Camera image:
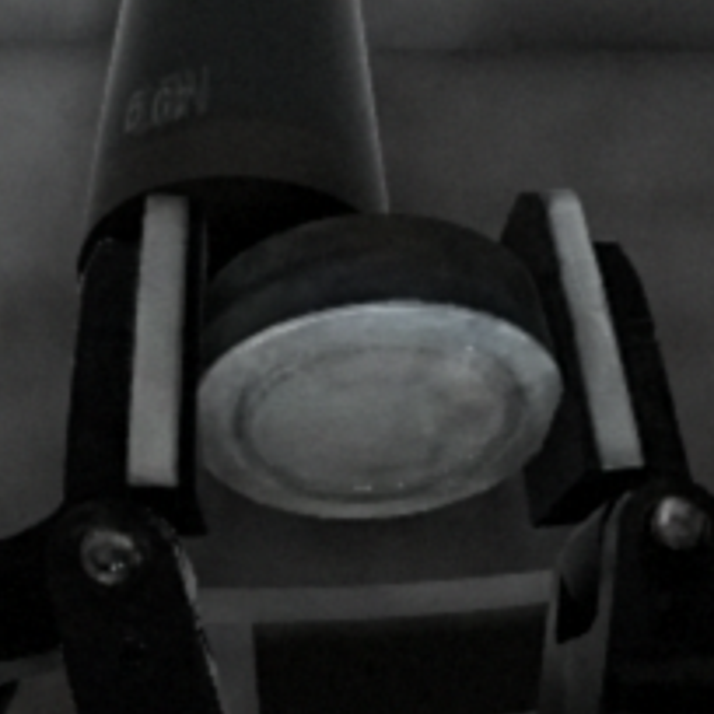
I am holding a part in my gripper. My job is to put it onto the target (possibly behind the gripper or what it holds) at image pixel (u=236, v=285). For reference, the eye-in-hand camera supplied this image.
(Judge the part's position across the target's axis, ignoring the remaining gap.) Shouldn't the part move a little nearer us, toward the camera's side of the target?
No
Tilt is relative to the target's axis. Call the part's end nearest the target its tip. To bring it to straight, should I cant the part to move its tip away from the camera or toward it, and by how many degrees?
Tip toward the camera, 5.2°
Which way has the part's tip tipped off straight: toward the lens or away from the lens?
Away from the lens, by 5.2°.
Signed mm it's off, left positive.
-15.3 mm
